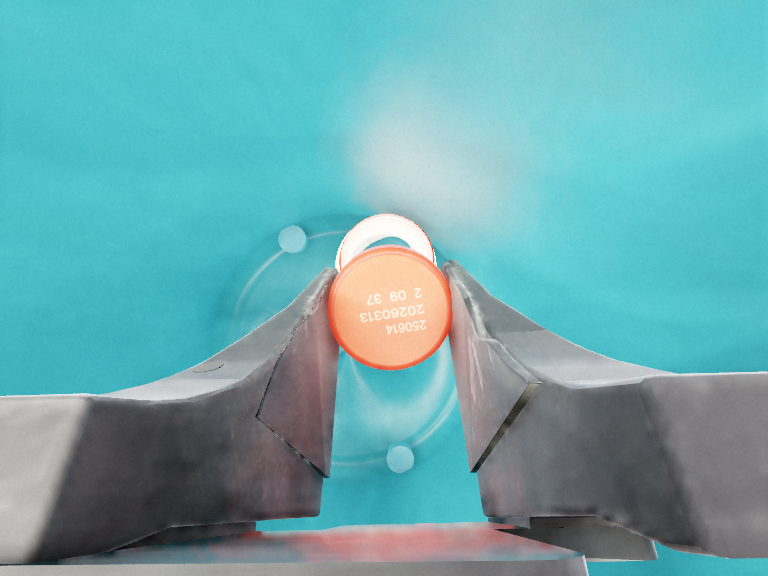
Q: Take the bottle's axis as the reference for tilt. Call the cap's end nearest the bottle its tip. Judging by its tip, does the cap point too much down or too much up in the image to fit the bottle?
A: up
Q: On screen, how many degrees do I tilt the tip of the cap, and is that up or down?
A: 9°, down
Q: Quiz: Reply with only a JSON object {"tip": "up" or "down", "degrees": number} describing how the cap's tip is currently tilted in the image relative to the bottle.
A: {"tip": "up", "degrees": 9}
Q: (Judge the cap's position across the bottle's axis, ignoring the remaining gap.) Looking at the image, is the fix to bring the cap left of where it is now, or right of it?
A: The fix is to bring it left.
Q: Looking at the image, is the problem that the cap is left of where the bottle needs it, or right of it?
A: It's right of it.
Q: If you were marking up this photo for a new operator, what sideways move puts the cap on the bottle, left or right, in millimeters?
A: Left, 0.9 mm
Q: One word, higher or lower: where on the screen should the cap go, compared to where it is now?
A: higher
